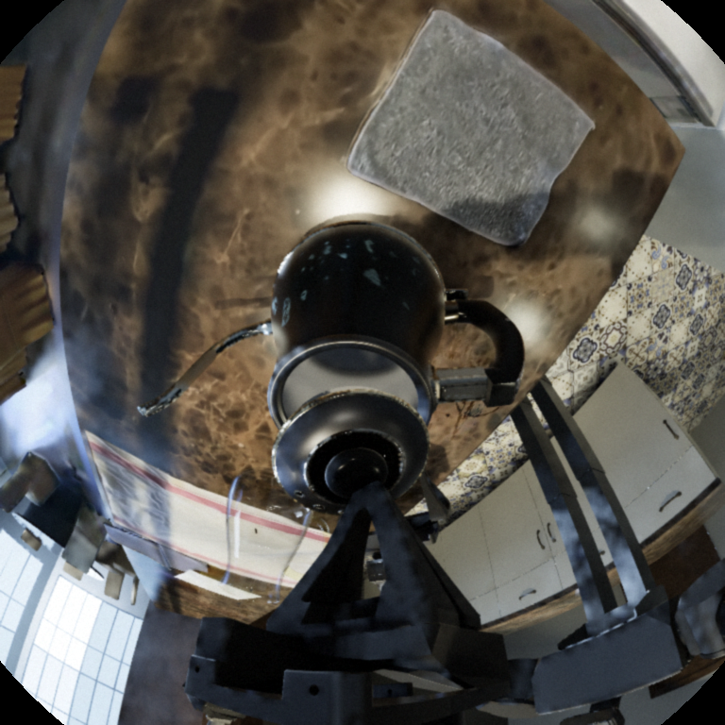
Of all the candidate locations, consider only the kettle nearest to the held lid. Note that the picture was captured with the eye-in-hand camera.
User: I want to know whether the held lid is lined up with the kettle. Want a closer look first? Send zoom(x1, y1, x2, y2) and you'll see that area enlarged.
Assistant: zoom(160, 290, 450, 580)
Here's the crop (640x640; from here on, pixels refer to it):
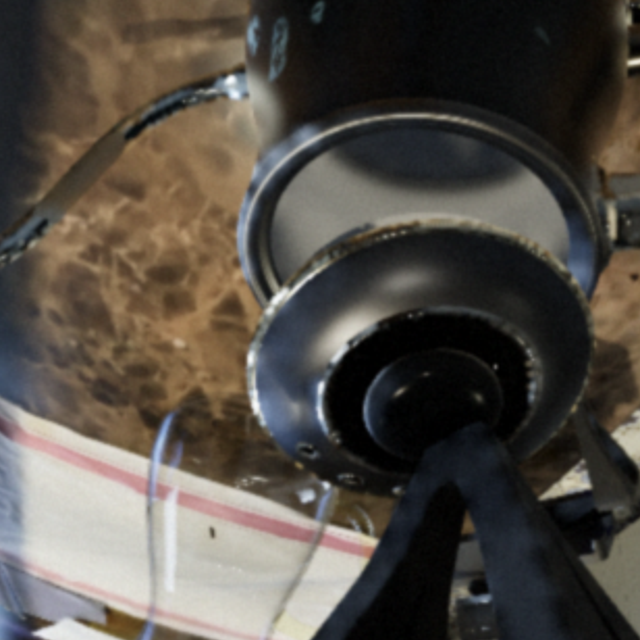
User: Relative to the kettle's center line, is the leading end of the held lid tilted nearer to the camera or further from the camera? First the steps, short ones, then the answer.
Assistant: Leading end at (417, 341)
20 mm back along its center line: (430, 395)
If it were straight, that would be at (412, 407)
The difference has a component of 10.9 px nearer to the camera
At about 2.75 px/mm, that's 10.9 / 2.75 = 4.0 mm
Its back end leans asin(4.0 / 20) = 12° that way, so its leading end points further from the camera
=> further
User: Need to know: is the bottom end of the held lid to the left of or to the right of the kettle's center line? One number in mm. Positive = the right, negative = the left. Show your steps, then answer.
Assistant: Leading end at (417, 341), kettle at (417, 272)
Gap along the axis ≈ 14.4 mm
Pushed straight in, it lands at (420, 299)
Its miss has a component of 4.5 px to the right
Scale that way ≈ 4.0 px/mm
Offset = 4.5 / 4.0 = 1.1 mm
=> 1.1
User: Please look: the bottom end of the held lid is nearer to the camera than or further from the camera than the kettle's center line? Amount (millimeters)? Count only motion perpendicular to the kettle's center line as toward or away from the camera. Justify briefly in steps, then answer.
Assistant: Leading end at (417, 341), kettle at (417, 272)
Gap along the axis ≈ 14.4 mm
Pushed straight in, it lands at (420, 299)
Its miss has a component of 27.6 px further from the camera
Scale that way ≈ 2.91 px/mm
Offset = 27.6 / 2.91 = 9.5 mm
=> further, 9.5 mm
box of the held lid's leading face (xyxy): [270, 210, 556, 444]
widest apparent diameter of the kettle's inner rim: 340 px
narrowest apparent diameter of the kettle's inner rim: 255 px
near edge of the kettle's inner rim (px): (429, 123)
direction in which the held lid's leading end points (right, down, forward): [-0.18, -0.38, 0.91]
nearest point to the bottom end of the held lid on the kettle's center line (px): (414, 313)
